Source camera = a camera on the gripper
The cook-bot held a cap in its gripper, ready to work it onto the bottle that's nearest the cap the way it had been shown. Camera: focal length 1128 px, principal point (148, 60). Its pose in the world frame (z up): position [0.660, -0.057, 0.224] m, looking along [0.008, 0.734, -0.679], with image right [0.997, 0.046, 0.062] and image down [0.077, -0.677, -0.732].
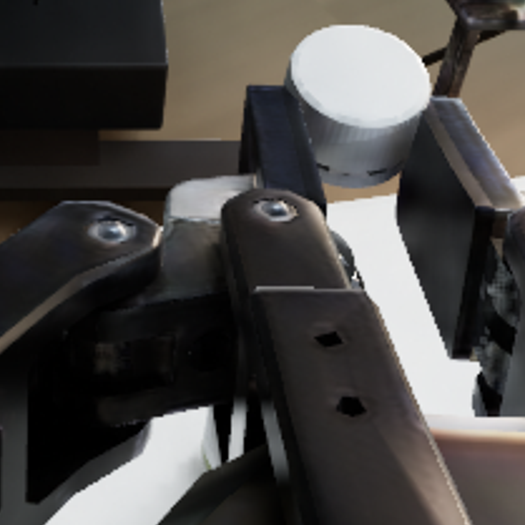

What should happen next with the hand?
Tilt the cap's top 4° away from the camera, pivoting on its lower end. Shift the cap 2.4 mm toward the camera. Then push it straight on.

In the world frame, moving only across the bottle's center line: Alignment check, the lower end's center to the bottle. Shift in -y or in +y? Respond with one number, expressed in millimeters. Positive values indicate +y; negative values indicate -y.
-2.2

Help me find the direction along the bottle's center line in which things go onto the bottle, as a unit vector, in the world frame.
[0.00, 0.00, -1.00]

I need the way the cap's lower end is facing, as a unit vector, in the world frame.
[0.00, 0.07, -1.00]

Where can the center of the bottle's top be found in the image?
(308, 258)

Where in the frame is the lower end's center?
(343, 133)

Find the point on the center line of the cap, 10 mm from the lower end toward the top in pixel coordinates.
(355, 90)

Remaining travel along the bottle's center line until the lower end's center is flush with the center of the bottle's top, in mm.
28.7 mm

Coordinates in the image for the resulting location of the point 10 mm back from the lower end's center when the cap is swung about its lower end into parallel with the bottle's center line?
(355, 86)

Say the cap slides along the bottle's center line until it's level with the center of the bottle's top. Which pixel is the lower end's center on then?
(313, 248)

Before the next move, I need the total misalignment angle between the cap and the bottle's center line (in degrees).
4°
